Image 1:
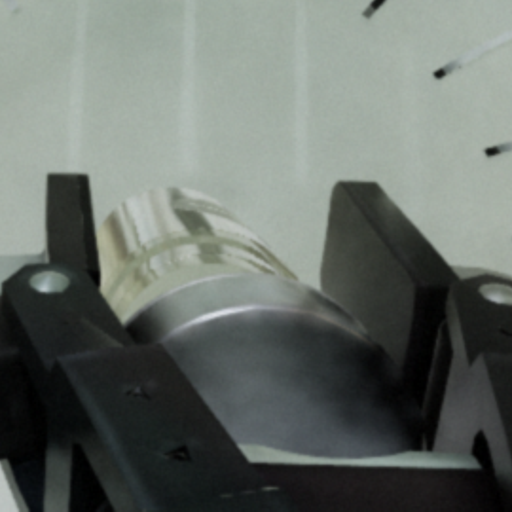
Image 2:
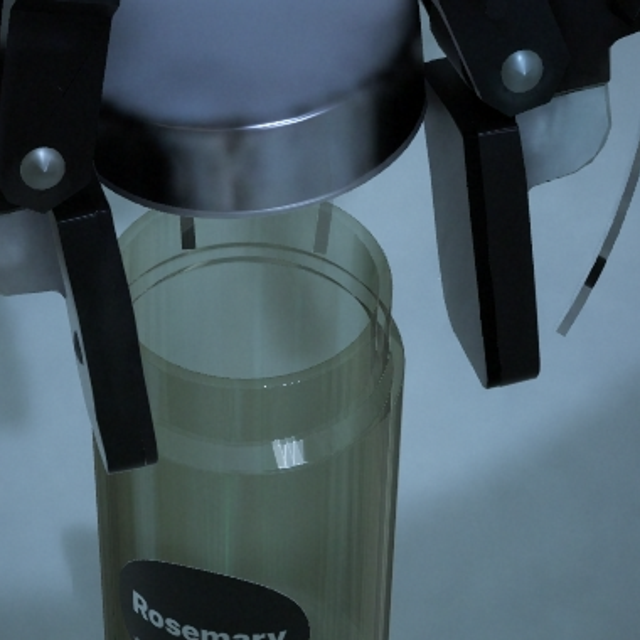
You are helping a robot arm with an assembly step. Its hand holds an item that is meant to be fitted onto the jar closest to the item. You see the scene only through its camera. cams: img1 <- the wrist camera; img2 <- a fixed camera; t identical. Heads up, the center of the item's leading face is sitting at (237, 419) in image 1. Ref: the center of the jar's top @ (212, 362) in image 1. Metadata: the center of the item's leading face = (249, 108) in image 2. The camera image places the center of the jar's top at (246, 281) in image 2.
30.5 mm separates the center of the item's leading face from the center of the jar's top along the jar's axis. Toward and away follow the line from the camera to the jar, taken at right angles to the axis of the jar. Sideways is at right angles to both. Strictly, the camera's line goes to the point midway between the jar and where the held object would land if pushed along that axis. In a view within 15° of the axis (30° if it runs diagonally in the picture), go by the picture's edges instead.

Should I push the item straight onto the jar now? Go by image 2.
Not yet. Tilt the item's rear end 6 degrees to the right and 5 degrees toward the viewer, pivoting on its leading end. Then guide it straight on.
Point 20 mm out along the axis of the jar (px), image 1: (228, 399)
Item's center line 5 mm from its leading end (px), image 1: (245, 435)
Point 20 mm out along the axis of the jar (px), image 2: (246, 168)
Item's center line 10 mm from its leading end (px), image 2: (240, 42)
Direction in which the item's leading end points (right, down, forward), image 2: [0.08, 0.75, 0.66]
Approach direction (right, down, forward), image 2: [-0.03, 0.69, 0.72]
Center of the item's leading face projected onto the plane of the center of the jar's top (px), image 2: (248, 283)
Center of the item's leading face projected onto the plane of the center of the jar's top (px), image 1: (211, 359)
